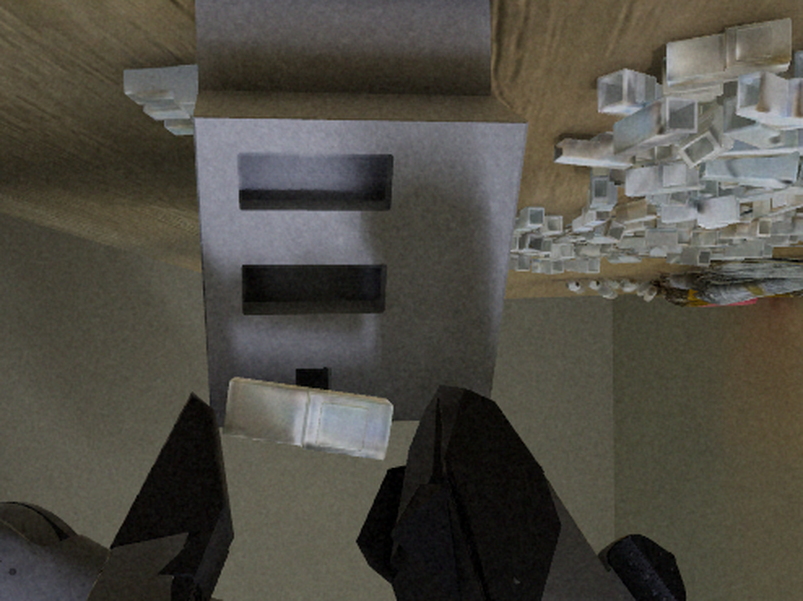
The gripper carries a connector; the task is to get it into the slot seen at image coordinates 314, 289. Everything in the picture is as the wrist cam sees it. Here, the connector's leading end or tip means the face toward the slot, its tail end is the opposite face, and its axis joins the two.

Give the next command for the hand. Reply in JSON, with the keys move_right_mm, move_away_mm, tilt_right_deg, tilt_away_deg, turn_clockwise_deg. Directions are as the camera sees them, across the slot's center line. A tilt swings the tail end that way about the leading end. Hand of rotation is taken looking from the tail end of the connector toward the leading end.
{"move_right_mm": 5.1, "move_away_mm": -10.8, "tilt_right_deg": -1, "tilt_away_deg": 25, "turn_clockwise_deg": -9}

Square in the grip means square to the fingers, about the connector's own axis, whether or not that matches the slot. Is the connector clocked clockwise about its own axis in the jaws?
yes
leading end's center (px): (307, 414)
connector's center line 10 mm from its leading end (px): (308, 422)
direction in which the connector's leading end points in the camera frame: [-0.08, -0.10, 0.99]
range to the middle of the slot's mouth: 15.3 cm
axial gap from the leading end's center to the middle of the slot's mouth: 25.3 mm
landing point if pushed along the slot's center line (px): (297, 346)
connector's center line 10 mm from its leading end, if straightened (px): (312, 447)
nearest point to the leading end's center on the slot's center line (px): (328, 351)
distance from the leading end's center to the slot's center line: 12.0 mm
